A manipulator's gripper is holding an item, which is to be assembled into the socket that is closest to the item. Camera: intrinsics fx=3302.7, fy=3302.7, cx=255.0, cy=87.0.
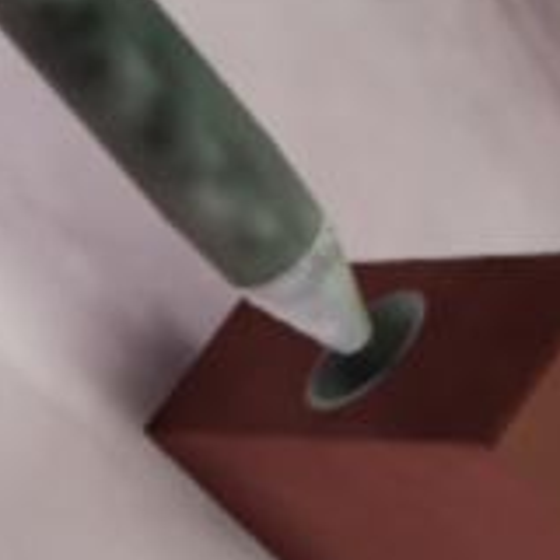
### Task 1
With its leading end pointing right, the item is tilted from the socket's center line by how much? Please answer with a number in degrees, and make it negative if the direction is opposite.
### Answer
-4

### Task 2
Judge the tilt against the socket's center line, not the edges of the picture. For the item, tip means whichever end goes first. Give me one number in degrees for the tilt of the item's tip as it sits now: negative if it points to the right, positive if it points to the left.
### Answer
+4°

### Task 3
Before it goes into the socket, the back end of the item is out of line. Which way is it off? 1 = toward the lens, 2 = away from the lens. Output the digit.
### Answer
1

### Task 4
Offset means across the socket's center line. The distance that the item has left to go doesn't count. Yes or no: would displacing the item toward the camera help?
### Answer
No
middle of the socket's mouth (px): (364, 348)
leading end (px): (358, 342)
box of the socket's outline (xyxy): [313, 296, 416, 401]
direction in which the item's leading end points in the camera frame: [0.60, 0.72, 0.35]
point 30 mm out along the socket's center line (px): (113, 97)
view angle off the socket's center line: 67 degrees
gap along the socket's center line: 3.4 mm
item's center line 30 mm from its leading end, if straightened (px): (100, 83)
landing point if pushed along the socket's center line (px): (386, 370)
